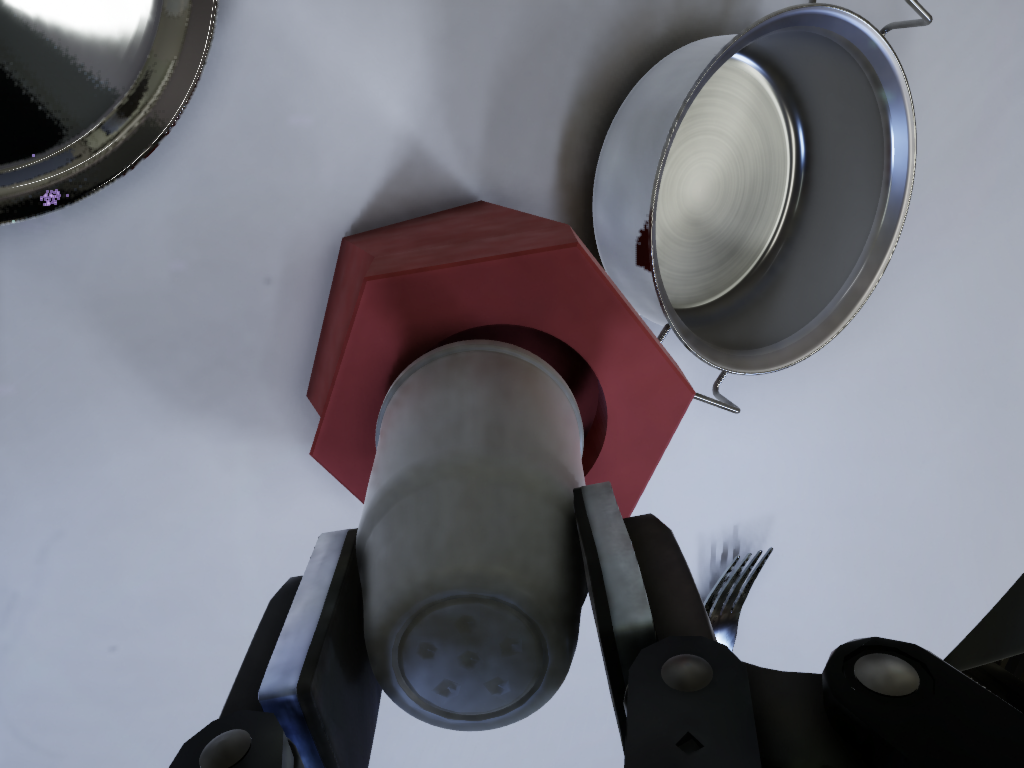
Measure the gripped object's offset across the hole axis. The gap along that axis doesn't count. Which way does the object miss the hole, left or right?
left
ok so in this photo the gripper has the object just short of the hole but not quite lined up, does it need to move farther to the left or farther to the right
farther to the right
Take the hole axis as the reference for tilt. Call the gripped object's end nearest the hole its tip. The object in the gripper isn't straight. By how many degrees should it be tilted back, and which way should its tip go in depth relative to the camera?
4°, tip toward the camera
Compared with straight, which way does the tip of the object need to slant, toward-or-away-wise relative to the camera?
Toward the camera
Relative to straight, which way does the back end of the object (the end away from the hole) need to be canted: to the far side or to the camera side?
Far side
